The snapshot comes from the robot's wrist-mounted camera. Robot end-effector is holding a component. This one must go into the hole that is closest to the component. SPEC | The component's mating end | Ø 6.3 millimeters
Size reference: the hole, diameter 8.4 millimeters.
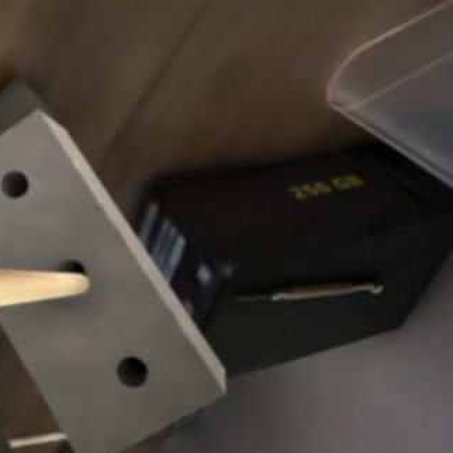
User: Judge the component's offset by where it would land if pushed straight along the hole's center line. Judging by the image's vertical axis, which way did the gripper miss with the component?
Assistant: Down
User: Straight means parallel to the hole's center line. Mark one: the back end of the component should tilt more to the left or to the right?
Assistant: right
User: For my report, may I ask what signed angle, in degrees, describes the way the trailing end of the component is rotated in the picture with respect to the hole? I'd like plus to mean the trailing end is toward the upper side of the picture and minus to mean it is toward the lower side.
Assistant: +2°
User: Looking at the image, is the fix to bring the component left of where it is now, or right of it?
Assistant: The fix is to bring it left.
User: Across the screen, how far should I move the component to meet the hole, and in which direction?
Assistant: 4.3 mm to the left
